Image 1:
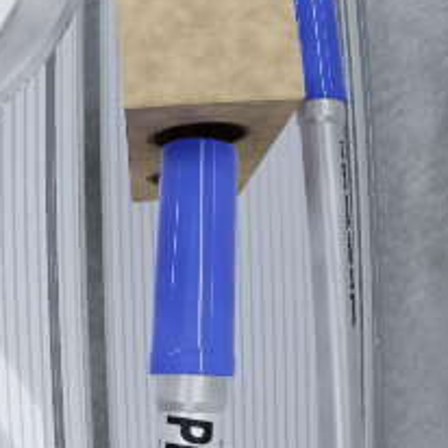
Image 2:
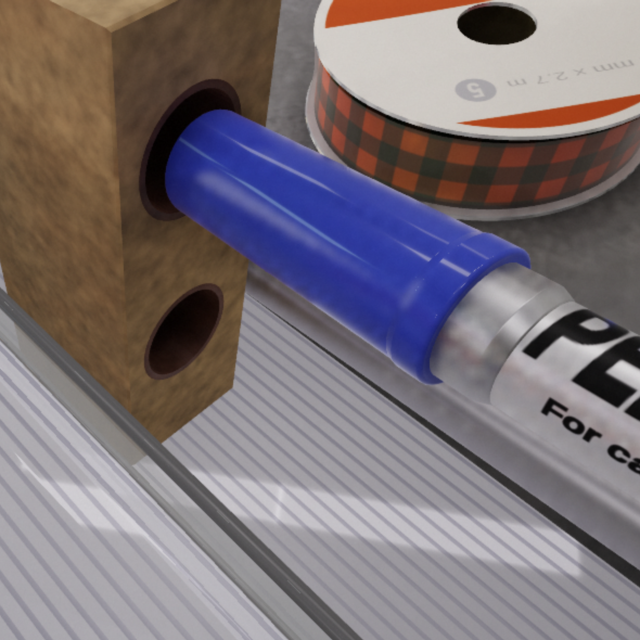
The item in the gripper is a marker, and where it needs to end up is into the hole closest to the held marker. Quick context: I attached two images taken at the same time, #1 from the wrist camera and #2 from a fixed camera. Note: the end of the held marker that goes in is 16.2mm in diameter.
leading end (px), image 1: (199, 150)
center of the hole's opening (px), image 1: (199, 136)
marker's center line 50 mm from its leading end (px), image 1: (191, 391)
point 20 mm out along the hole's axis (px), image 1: (208, 229)
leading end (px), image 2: (205, 162)
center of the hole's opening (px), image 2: (191, 153)
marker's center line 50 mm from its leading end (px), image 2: (498, 335)
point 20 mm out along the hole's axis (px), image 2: (295, 212)
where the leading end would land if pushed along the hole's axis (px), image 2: (190, 153)
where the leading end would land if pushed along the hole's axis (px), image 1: (198, 136)
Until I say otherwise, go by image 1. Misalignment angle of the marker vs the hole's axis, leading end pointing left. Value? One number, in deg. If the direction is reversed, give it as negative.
-7
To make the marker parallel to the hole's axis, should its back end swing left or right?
right
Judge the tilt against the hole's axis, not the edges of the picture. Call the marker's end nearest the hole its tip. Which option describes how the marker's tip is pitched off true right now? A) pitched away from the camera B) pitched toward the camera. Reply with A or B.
A
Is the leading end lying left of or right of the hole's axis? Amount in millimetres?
0 mm
